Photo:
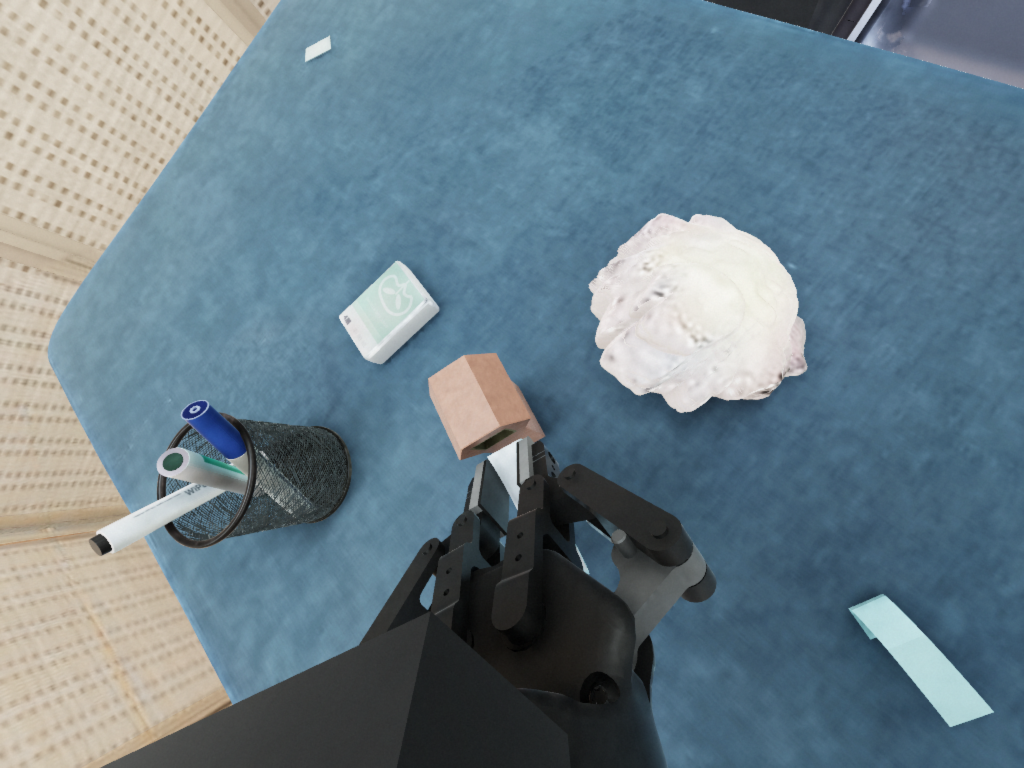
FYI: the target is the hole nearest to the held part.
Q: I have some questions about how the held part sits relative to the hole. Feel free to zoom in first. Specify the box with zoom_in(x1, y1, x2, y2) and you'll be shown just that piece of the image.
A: zoom_in(460, 380, 570, 490)
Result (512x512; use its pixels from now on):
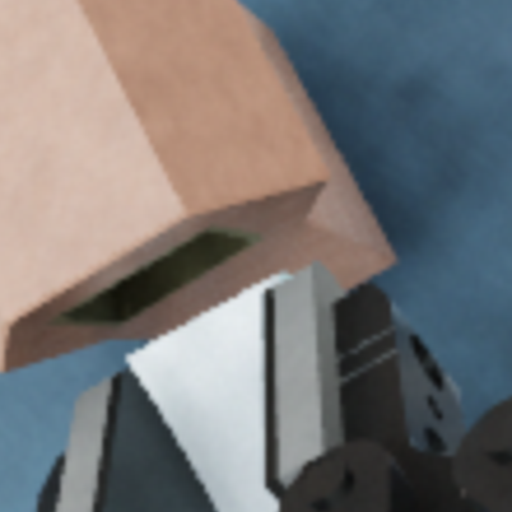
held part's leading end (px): (214, 308)
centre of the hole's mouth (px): (162, 278)
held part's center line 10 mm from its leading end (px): (252, 384)
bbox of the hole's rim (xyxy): [56, 230, 259, 322]
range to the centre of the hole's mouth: 21.9 cm
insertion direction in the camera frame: [-0.45, -0.84, 0.31]
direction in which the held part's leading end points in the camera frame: [-0.44, -0.85, 0.29]
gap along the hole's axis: 6.5 mm
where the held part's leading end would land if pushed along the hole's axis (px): (190, 260)
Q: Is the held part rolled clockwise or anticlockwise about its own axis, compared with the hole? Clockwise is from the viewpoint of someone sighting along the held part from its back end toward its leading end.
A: clockwise
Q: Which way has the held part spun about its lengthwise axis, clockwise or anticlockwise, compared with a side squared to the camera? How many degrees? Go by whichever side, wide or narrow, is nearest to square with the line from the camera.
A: 10° anticlockwise
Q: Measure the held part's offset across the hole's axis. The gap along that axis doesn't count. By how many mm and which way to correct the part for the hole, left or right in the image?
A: 4.0 mm left
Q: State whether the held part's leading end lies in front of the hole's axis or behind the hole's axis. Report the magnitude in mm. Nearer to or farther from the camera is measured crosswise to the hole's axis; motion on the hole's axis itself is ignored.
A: Hard to tell from this view: somewhere between 10.0 mm in front and 2.0 mm behind. I'd look again from closer, or from another side.
